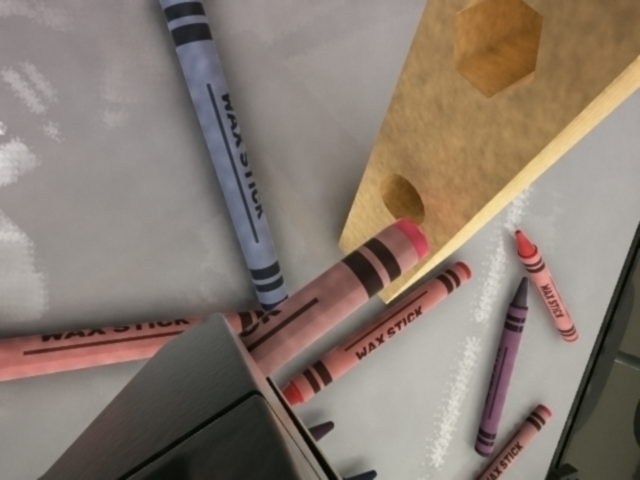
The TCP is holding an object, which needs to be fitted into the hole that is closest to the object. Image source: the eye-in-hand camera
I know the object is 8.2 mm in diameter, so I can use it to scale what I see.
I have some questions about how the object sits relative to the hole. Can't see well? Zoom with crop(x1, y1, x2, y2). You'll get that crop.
crop(210, 70, 580, 440)
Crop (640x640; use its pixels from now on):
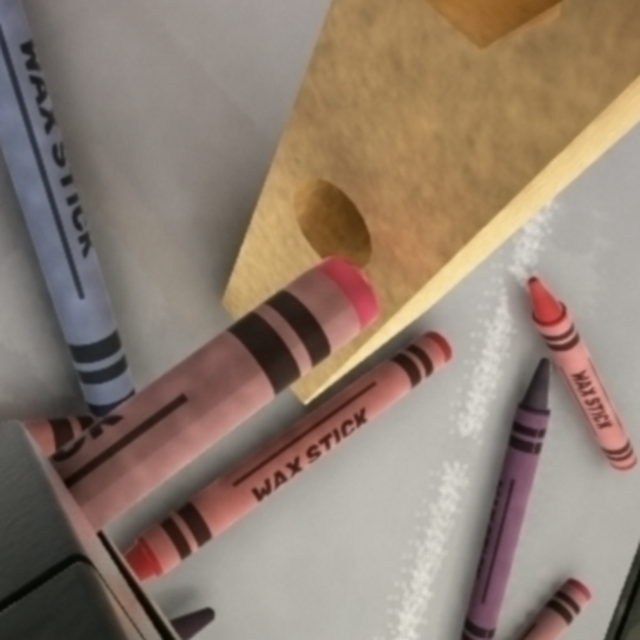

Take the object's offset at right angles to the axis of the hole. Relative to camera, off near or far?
Near

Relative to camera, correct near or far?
Far

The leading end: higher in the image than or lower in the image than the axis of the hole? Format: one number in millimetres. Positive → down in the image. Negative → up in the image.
6.8

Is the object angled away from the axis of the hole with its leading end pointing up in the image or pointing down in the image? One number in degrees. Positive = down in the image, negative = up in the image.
-1

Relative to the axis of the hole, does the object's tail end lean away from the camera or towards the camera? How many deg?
away, 9°
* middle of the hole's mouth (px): (330,226)
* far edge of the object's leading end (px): (341,292)
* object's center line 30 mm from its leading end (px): (114,463)
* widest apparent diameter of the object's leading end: 78 px
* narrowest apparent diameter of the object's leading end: 30 px
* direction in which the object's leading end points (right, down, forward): [0.81, -0.56, 0.18]
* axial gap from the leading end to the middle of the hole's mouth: 6.2 mm
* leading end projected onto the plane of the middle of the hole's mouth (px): (395,255)
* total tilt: 9°
